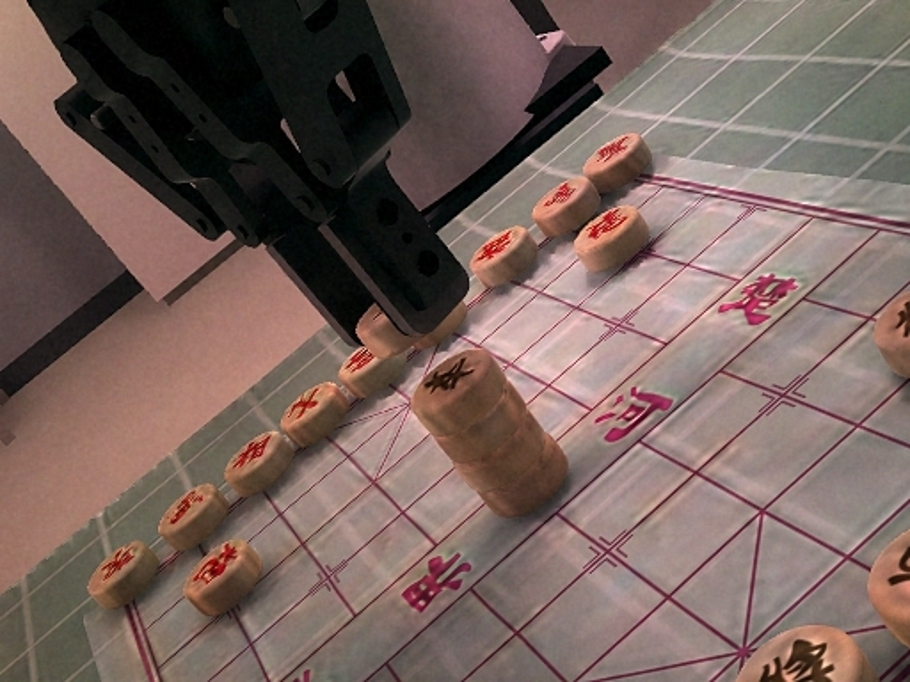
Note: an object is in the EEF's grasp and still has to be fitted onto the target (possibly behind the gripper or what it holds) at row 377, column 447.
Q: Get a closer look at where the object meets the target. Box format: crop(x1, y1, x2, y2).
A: crop(320, 280, 500, 460)
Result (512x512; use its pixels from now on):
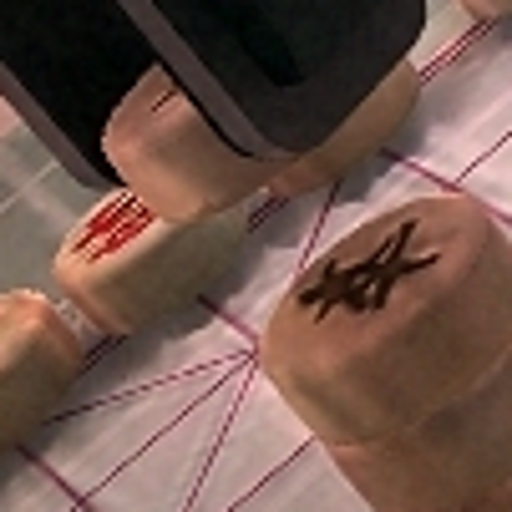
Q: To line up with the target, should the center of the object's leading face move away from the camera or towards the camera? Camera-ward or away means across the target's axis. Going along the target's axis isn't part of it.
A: Towards
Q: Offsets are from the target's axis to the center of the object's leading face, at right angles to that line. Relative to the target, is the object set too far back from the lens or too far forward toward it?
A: Too far back from the lens, 5.5 mm.
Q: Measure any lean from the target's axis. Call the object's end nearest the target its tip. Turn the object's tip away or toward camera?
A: away
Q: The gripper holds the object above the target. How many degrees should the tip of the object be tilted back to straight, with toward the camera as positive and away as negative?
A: -5.2°
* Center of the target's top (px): x=364, y=277
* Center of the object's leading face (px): x=272, y=140
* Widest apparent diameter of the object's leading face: 275 px
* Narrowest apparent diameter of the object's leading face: 70 px
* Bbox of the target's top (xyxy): [252, 186, 477, 372]
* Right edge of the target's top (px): x=473, y=193
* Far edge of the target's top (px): x=333, y=237
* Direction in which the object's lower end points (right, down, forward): [0.60, 0.75, 0.28]
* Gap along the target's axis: 13.9 mm
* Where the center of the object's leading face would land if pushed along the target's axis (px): x=358, y=253
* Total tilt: 5.5°
